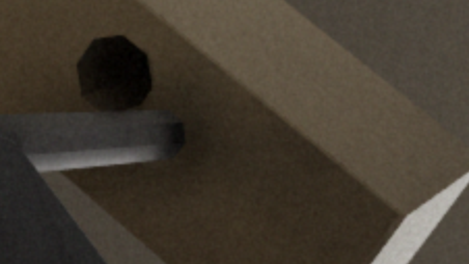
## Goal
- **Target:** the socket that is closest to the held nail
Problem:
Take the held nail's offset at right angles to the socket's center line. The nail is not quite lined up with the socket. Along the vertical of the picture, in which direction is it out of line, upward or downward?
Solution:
Downward
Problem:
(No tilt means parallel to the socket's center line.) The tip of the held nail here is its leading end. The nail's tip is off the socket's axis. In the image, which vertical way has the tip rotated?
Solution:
Down
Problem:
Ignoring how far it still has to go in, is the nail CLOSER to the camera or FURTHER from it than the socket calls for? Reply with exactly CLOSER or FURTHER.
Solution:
CLOSER
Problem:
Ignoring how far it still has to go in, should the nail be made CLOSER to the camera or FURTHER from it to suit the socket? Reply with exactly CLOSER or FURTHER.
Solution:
FURTHER
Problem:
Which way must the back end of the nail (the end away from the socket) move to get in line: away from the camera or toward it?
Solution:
Away from the camera
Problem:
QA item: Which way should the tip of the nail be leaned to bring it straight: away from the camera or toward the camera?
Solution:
The tip should be leaned 5.1° toward the camera.
